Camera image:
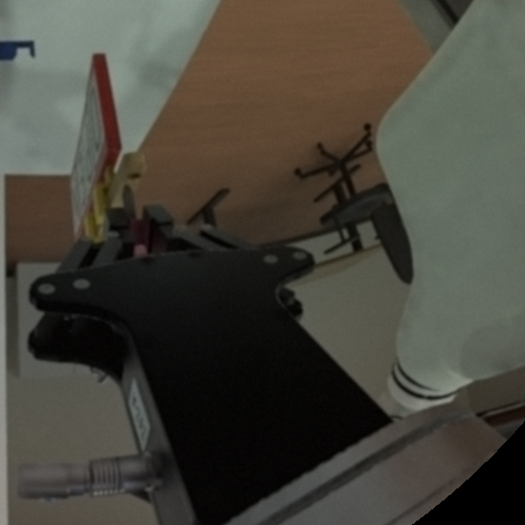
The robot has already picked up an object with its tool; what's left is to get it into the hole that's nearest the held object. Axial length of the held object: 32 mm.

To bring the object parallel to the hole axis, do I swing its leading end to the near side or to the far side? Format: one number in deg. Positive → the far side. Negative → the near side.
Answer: -1

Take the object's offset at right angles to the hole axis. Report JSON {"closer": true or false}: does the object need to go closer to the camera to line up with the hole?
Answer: {"closer": true}

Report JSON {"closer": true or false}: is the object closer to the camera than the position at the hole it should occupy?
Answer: {"closer": false}

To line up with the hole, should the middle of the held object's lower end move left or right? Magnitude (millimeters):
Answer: right, 4 mm

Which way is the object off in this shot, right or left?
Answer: It's off to the left.

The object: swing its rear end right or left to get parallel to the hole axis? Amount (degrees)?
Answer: right, 1°

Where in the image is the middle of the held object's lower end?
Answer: (126, 184)

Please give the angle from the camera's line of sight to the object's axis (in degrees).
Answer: 67°

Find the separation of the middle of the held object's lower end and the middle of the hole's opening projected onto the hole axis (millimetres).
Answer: 3 mm

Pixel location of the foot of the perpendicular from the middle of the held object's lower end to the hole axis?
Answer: (134, 181)

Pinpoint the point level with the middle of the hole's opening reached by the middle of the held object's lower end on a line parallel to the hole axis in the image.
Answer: (125, 180)
